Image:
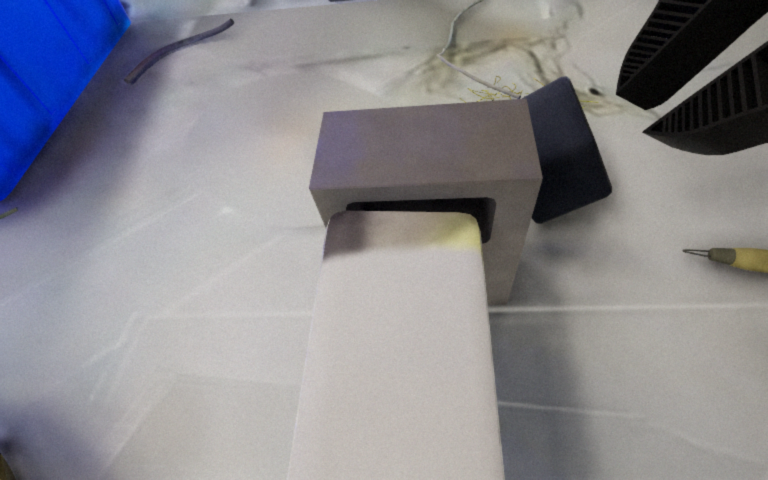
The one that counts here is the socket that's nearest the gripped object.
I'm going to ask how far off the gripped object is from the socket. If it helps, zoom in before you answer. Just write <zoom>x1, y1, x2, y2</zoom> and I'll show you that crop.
<zoom>200, 40, 640, 480</zoom>
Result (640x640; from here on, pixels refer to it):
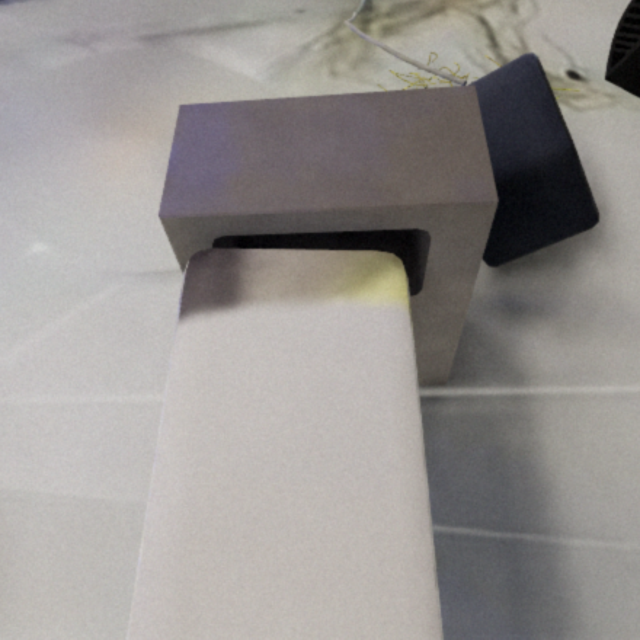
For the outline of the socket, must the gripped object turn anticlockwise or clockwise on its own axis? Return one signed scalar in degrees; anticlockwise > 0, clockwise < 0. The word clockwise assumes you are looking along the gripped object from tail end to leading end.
+6
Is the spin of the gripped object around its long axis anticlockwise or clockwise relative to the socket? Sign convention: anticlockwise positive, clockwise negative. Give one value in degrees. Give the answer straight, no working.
-6
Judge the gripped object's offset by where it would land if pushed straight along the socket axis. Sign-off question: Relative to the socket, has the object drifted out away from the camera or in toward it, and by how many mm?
In toward the camera, 3.3 mm
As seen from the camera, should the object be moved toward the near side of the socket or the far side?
far
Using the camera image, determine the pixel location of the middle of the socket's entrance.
(321, 268)
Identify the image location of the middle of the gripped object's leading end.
(295, 277)
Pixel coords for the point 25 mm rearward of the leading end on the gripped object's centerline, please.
(293, 355)
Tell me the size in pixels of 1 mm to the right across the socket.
3.4
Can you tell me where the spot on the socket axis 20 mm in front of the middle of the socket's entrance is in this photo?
(320, 327)
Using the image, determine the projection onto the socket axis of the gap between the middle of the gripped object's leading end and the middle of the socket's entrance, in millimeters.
5.5
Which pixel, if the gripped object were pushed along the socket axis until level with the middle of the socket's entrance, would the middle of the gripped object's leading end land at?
(295, 261)
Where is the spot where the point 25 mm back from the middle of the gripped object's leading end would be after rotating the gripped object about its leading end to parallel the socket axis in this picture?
(292, 355)
